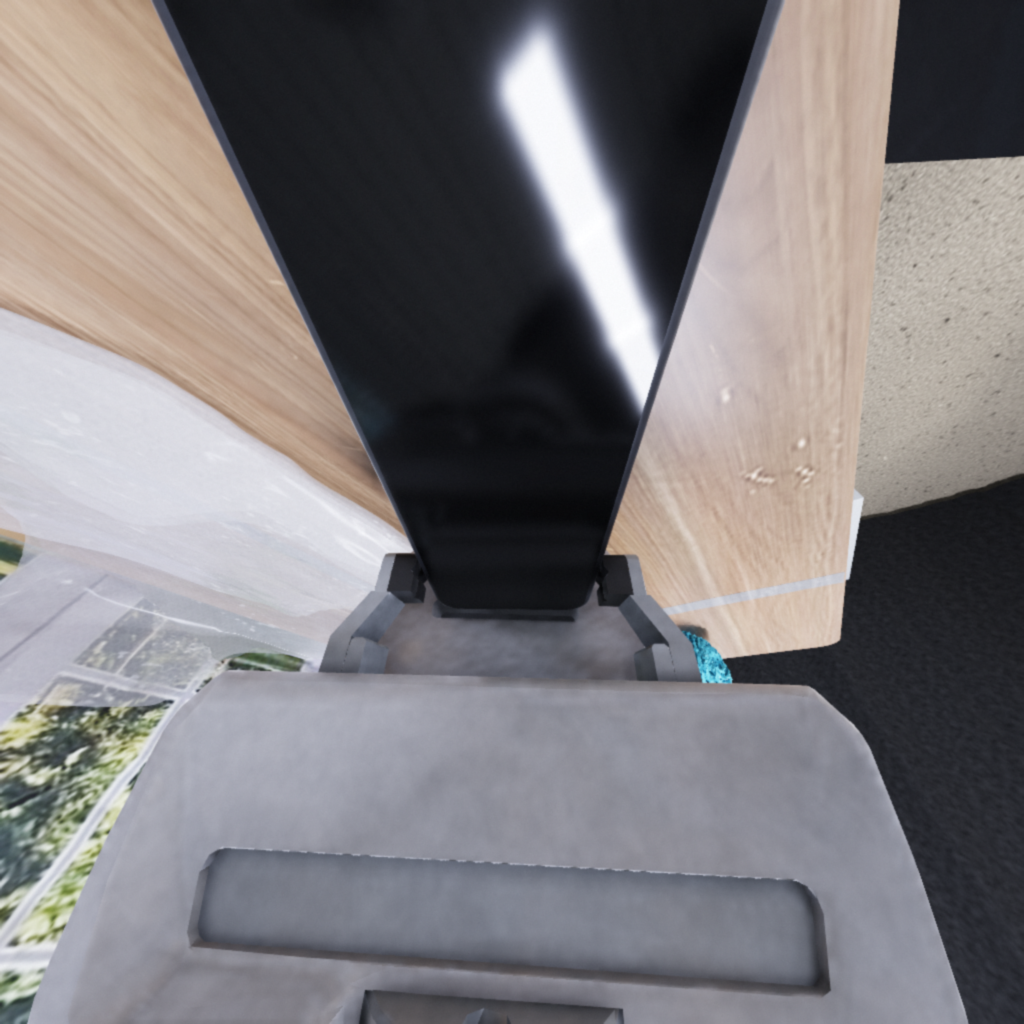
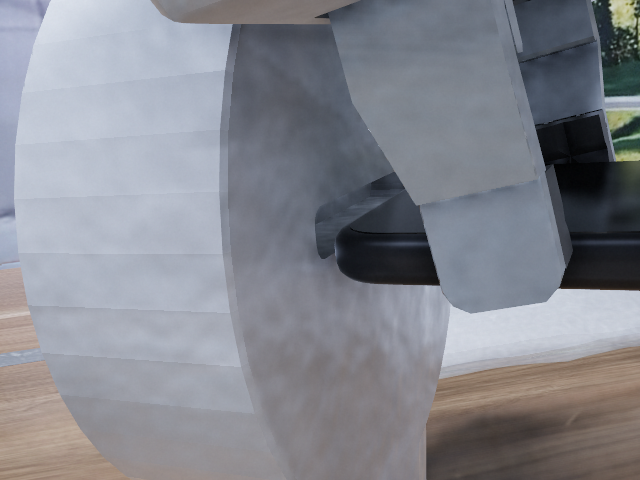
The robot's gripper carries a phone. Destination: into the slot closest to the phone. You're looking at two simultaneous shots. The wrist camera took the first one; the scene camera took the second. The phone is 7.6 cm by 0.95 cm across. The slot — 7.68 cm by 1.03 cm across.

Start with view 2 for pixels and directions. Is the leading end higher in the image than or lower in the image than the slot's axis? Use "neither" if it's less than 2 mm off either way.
lower

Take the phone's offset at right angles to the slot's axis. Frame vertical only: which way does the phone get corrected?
Toward the top

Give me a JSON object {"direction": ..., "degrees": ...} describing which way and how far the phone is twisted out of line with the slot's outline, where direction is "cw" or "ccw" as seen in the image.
{"direction": "ccw", "degrees": 1.5}

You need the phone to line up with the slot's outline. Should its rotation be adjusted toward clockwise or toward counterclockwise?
It should be adjusted toward clockwise.

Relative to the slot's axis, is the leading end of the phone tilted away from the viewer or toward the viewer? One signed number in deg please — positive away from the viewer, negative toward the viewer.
+1.1

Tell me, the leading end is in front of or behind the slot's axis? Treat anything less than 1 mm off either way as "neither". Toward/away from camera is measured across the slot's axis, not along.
in front

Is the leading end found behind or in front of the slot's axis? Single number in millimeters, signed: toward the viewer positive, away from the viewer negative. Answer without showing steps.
+4.0
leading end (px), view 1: (512, 603)
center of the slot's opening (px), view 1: (504, 610)
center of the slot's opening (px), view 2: (382, 200)
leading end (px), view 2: (384, 216)
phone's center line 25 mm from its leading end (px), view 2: (495, 215)
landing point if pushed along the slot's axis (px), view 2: (376, 216)
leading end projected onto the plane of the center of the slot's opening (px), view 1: (513, 604)
